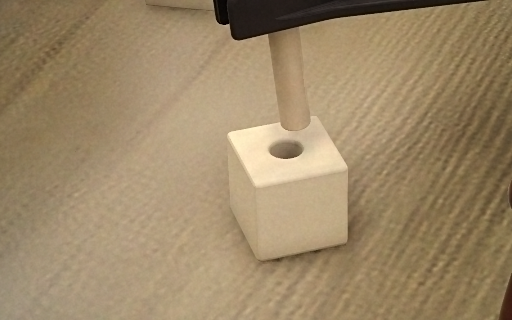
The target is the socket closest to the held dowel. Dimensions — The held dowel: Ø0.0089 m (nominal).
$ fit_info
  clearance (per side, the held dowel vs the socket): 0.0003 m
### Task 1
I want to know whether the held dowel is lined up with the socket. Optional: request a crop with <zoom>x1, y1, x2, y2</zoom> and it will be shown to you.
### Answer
<zoom>170, 0, 390, 220</zoom>
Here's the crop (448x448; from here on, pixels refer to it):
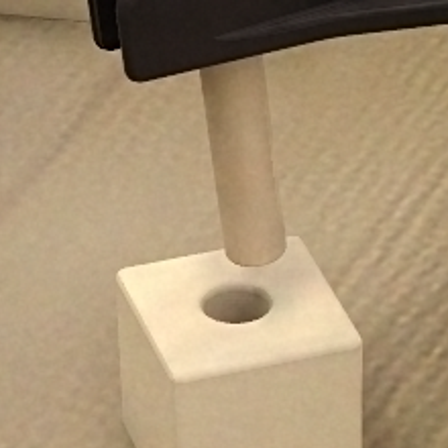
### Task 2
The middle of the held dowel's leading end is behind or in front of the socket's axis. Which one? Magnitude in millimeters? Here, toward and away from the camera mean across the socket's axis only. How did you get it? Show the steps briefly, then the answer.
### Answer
Bottom at (256, 250), socket at (236, 301)
Gap along the axis ≈ 9.8 mm
Pushed straight in, it lands at (257, 307)
Its miss has a component of 6.7 px toward the viewer
Scale that way ≈ 3.82 px/mm
Offset = 6.7 / 3.82 = 1.8 mm
Answer: 1.8 mm in front
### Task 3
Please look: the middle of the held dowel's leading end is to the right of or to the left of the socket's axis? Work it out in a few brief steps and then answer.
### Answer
Bottom at (256, 250), socket at (236, 301)
Gap along the axis ≈ 9.8 mm
Pushed straight in, it lands at (257, 307)
Its miss has a component of 20.6 px to the right
Scale that way ≈ 6.92 px/mm
Offset = 20.6 / 6.92 = 3.0 mm
Answer: Right
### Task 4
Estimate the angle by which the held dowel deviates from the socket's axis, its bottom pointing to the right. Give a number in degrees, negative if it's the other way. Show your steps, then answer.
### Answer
Bottom at (256, 250)
20 mm back along its center line: (240, 132)
If it were straight, that would be at (253, 128)
The difference has a component of 13.4 px to the left
At about 7.22 px/mm, that's 13.4 / 7.22 = 1.9 mm
Its back end leans asin(1.9 / 20) = 5° that way, so its bottom points to the right
Answer: 5
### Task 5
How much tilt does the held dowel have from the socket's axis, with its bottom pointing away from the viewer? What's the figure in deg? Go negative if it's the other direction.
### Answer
2
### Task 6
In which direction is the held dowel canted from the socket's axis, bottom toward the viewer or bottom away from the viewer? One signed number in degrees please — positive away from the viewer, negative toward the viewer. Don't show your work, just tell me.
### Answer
2
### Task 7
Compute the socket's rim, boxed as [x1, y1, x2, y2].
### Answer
[200, 281, 271, 320]
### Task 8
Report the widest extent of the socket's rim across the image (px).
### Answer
71
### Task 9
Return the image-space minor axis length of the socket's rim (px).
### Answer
39
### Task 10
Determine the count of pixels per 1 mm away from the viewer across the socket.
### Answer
3.8
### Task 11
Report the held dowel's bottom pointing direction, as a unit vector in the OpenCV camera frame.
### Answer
[0.12, 0.80, 0.59]
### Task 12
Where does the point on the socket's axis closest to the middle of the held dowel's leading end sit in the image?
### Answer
(234, 244)
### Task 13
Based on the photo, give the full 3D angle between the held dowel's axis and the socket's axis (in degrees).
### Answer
6
